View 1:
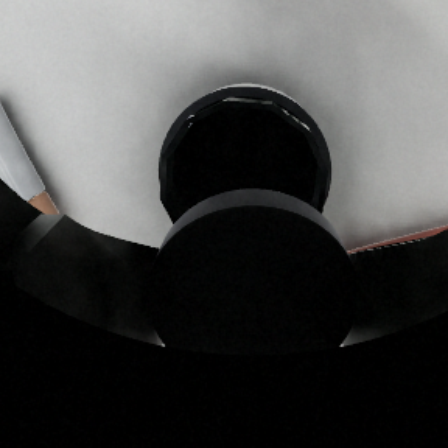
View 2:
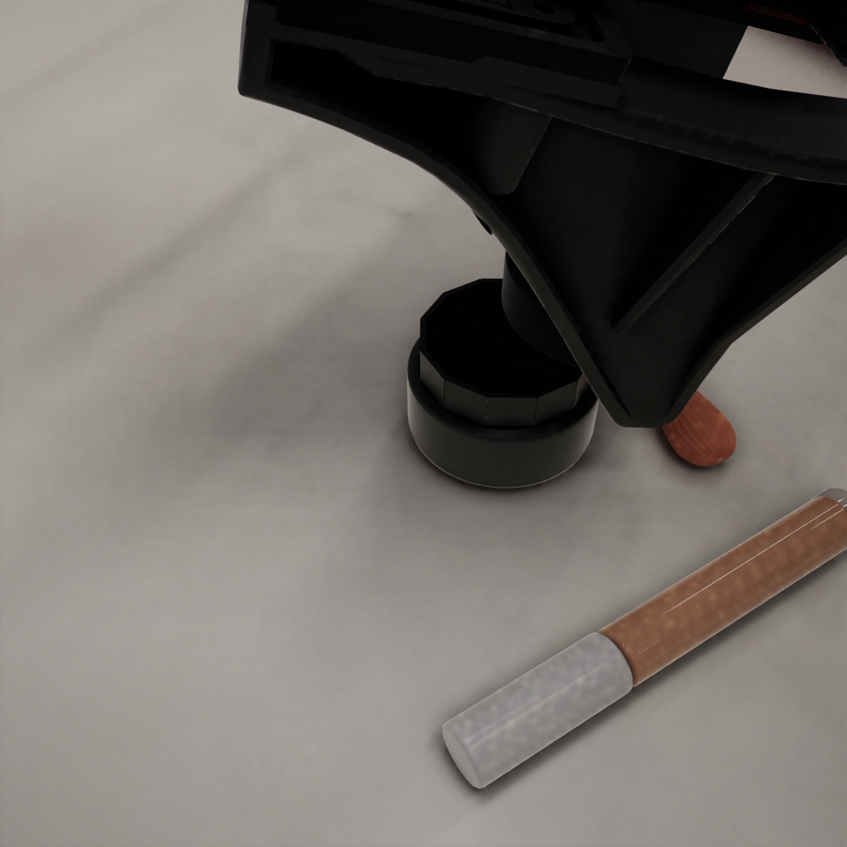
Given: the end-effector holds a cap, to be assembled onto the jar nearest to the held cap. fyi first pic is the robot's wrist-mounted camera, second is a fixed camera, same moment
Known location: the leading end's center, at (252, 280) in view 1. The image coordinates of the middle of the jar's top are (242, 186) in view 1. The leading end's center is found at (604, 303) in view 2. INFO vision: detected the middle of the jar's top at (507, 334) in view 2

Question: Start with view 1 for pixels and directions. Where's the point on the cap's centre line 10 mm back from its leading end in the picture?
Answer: (252, 301)
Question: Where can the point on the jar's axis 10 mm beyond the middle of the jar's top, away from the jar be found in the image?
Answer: (240, 198)
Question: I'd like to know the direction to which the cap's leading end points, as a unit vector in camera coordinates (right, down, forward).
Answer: [-0.02, -0.23, 0.97]
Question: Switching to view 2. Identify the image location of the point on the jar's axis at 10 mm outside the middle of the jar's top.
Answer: (510, 301)
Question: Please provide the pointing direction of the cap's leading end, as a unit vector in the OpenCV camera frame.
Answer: [-0.01, 0.69, 0.72]
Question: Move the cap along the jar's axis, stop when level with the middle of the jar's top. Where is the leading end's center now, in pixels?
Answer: (601, 321)
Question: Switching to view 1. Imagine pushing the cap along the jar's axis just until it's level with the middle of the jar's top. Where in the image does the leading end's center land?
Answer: (253, 270)
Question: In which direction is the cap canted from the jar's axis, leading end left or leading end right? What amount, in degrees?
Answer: 2° left
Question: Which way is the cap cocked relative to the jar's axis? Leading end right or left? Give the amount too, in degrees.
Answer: 2° left
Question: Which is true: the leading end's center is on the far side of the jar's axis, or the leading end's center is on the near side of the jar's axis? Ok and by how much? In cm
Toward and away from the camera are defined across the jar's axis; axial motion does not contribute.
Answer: 2.21 cm to the far side
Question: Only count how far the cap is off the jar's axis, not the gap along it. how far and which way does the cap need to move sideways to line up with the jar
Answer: 4.3 mm left
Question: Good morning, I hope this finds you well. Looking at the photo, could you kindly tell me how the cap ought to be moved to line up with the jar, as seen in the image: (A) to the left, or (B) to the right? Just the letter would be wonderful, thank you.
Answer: A
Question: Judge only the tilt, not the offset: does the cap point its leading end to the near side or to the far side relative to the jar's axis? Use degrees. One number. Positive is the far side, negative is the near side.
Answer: -1
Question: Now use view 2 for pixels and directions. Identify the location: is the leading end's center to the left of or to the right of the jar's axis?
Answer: Right
